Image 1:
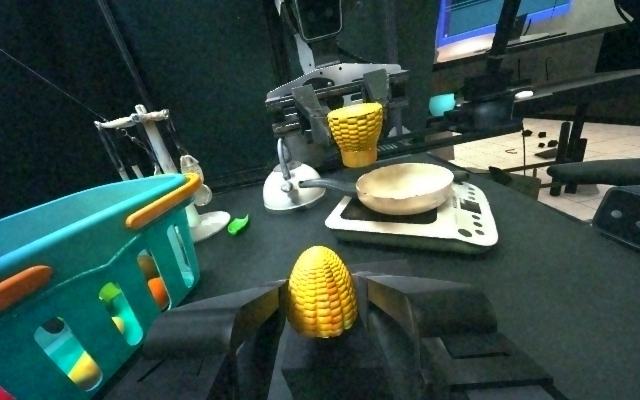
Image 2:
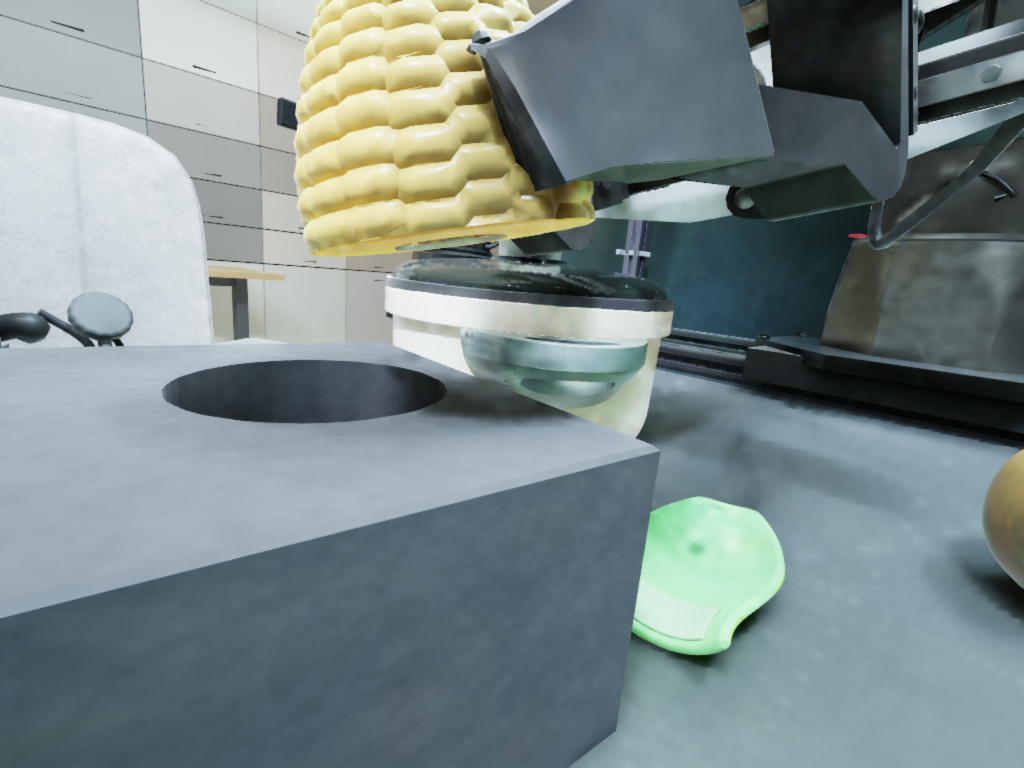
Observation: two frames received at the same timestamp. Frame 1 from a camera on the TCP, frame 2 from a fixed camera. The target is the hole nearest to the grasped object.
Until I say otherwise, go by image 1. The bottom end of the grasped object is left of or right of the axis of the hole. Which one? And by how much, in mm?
left, 20.9 mm
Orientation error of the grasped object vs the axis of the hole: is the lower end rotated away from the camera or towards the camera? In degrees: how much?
towards, 9°
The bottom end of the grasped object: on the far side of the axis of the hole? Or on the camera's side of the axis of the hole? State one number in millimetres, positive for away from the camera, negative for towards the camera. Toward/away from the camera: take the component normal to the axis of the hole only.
-9.7
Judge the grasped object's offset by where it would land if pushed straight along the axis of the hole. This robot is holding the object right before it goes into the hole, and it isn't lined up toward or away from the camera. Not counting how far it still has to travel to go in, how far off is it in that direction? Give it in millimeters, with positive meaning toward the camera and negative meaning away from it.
+9.7 mm
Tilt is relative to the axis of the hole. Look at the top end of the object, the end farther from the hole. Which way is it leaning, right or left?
Right
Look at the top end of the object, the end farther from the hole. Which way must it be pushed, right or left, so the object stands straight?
Left
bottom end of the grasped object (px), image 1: [322, 310]
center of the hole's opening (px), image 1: [359, 316]
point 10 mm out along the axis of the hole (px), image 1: [357, 305]
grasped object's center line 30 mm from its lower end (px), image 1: [318, 262]
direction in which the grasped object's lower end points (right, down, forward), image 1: [0.08, 0.97, 0.25]
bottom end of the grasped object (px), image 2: [456, 243]
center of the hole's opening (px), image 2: [318, 384]
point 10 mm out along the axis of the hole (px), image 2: [318, 323]
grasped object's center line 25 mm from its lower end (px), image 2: [427, 44]
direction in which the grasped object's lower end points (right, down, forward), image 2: [0.12, 0.96, 0.24]
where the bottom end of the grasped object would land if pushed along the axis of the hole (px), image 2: [446, 405]
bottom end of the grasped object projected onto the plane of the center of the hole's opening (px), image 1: [330, 338]
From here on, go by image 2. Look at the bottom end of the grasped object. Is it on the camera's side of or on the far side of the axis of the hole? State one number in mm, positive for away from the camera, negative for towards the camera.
-11.9
